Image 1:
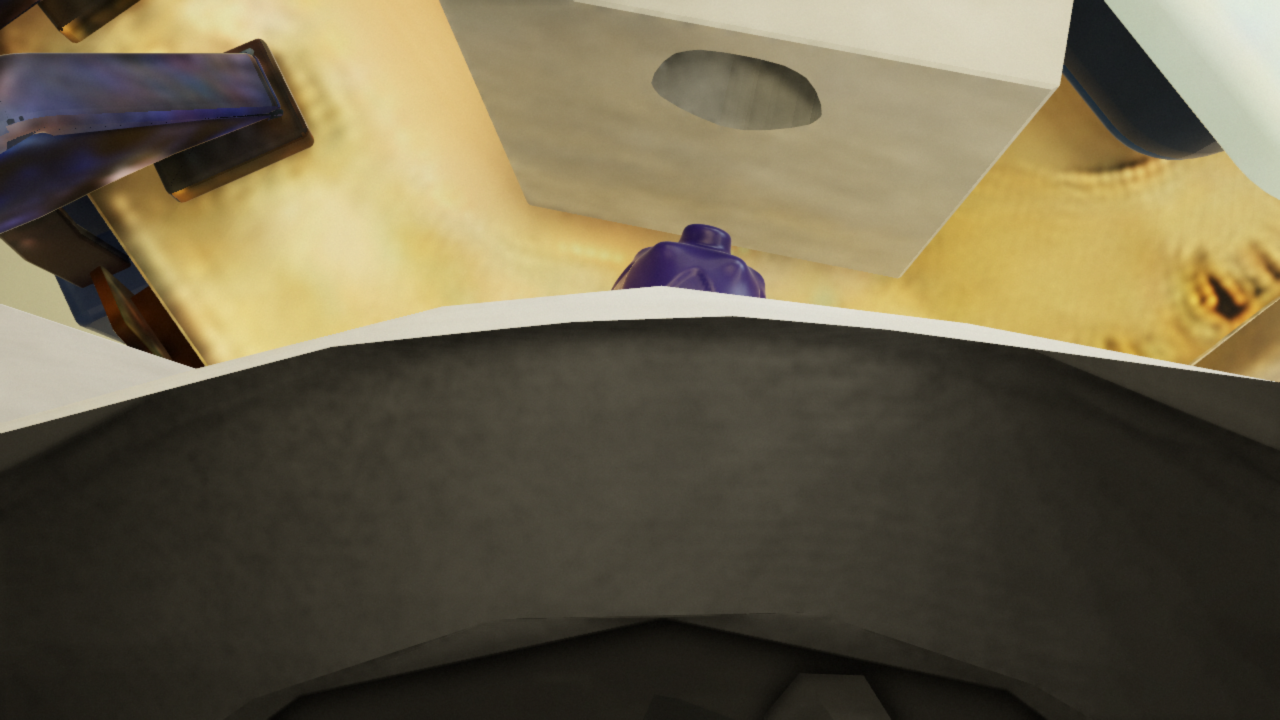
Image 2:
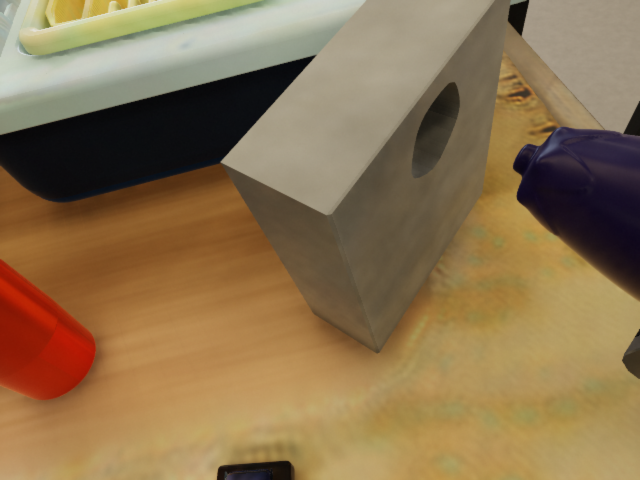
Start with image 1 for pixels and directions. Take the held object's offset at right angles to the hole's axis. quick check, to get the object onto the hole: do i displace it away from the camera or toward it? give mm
away from the camera, 1.9 mm

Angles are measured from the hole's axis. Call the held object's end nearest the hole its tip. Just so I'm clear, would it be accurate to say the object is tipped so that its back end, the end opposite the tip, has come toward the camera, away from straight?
No

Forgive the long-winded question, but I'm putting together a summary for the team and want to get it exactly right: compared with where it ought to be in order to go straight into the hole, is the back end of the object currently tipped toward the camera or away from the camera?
Away
